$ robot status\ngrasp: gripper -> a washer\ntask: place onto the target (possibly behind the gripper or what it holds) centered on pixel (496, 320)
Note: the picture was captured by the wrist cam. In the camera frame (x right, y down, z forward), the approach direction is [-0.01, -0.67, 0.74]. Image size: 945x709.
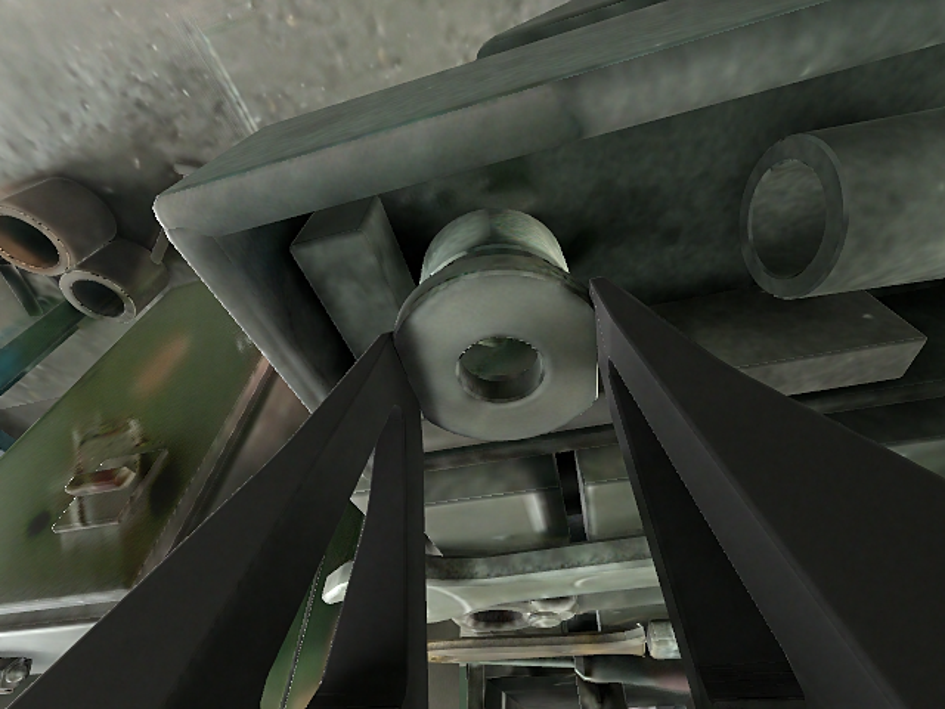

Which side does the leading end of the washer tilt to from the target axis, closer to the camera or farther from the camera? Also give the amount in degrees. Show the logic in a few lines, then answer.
Leading end at [498, 350]
10 mm back along its center line: [500, 382]
If it were straight, that would be at [501, 383]
The difference has a component of 1.5 px closer to the camera
At about 3.43 px/mm, that's 1.5 / 3.43 = 0.4 mm
Its back end leans asin(0.4 / 10) = 2° that way, so its leading end points farther from the camera
=> Farther, 2°

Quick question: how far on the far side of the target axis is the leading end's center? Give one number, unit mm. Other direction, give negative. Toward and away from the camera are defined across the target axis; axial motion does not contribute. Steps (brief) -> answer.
Leading end at [498, 350], target at [496, 320]
Gap along the axis ≈ 13.5 mm
Pushed straight on, it lands at [495, 314]
Its miss has a component of 6.4 px closer to the camera
Scale that way ≈ 3.24 px/mm
Offset = 6.4 / 3.24 = 2.0 mm
=> -2.0

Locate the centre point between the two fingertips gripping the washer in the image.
[493, 327]

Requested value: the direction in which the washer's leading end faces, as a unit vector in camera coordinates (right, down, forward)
[0.02, -0.64, 0.77]

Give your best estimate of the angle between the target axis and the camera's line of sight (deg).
38°
